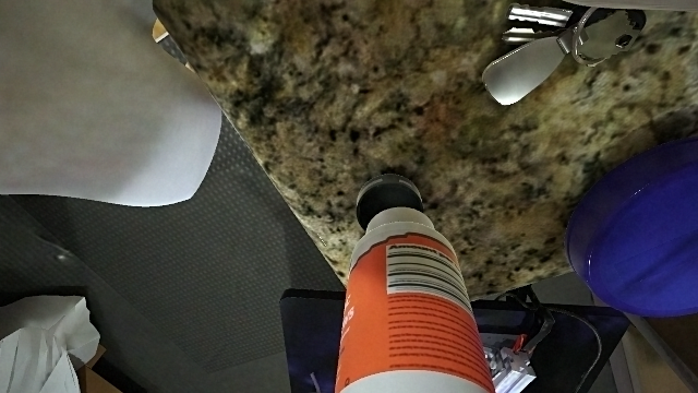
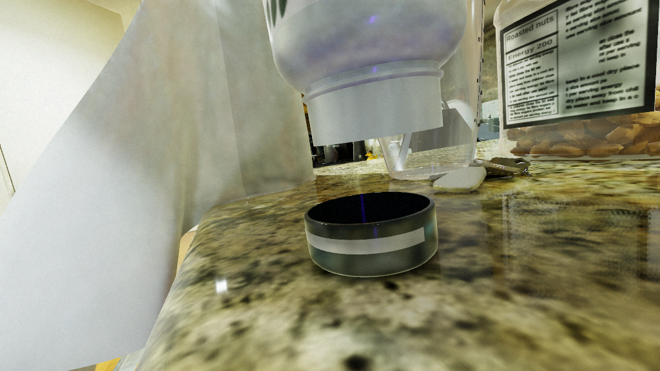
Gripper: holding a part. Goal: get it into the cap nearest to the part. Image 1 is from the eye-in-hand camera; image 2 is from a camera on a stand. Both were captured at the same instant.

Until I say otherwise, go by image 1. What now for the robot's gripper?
Tilt the part's back end 3° to the near side, pivoting on its leading end. Shift the part 4.6 mm left and 1.8 mm to the near side. Then guide it straight in.
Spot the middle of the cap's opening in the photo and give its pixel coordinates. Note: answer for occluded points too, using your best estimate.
(389, 213)
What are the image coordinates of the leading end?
(400, 235)
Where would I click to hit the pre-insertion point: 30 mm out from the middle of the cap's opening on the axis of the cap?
(392, 244)
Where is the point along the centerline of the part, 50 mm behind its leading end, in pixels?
(406, 312)
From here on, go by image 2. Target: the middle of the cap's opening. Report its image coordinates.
(366, 204)
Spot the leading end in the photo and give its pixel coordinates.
(375, 136)
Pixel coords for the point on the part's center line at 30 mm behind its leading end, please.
(361, 25)
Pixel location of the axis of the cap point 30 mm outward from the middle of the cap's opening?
(354, 106)
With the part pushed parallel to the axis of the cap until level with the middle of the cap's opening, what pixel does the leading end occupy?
(382, 203)
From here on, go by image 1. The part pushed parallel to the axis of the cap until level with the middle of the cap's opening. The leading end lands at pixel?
(397, 215)
